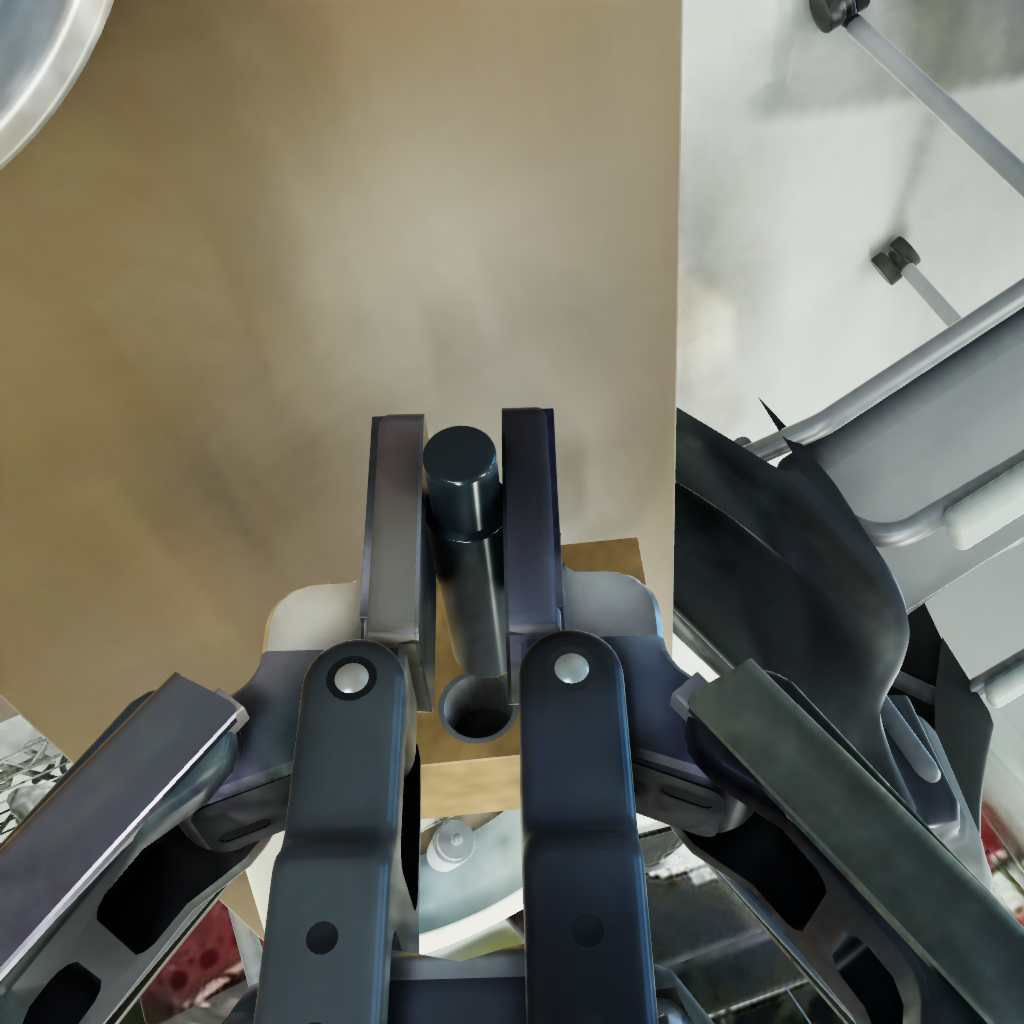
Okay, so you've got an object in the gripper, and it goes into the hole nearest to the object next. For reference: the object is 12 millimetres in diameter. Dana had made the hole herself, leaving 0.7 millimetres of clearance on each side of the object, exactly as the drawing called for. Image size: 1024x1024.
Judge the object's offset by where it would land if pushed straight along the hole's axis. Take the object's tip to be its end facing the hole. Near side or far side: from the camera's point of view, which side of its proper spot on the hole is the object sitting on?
Near side
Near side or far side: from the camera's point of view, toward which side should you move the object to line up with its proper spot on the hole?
Far side
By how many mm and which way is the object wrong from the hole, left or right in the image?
3.5 mm right
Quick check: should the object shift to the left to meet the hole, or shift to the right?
It should shift to the left.
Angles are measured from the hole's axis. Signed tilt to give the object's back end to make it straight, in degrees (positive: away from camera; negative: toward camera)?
+3.5°
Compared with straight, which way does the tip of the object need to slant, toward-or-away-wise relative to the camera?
Toward the camera
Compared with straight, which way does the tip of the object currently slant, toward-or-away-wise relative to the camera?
Away from the camera
